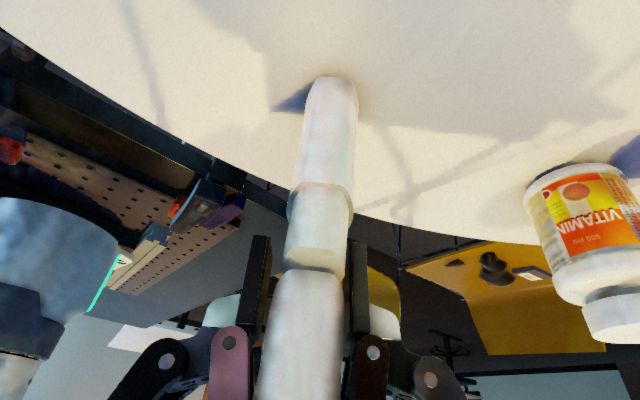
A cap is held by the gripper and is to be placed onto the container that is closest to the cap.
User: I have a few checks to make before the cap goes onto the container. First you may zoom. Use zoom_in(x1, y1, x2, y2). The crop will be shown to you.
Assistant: zoom_in(180, 150, 430, 400)
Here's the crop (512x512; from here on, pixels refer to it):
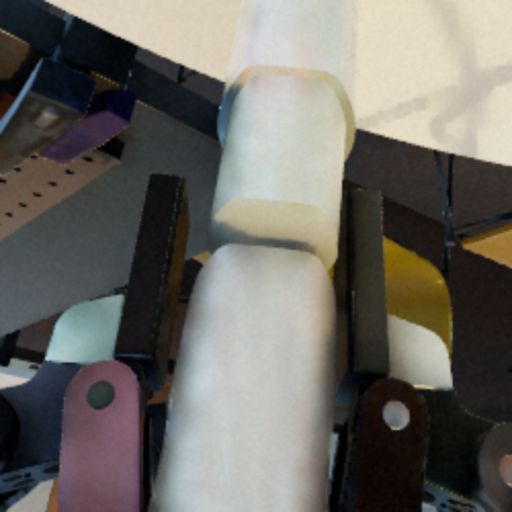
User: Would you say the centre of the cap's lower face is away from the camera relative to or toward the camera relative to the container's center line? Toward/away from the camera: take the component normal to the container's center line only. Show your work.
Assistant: Leading end at (263, 307), container at (272, 250)
Gap along the axis ≈ 5.4 mm
Pushed straight on, it lands at (266, 281)
Its miss has a component of 30.7 px away from the camera
Scale that way ≈ 1.95 px/mm
Offset = 30.7 / 1.95 = 15.7 mm
Answer: Away
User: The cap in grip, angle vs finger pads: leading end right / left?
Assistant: Right
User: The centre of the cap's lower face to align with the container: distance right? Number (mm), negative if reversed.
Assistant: 0.6
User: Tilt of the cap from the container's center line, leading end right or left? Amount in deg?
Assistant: 0 degrees
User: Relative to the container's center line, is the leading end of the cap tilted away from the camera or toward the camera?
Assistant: Away
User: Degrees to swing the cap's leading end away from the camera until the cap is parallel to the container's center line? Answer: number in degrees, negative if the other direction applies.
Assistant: -8
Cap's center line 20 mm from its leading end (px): (251, 411)
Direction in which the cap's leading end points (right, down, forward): [0.08, -0.70, 0.70]
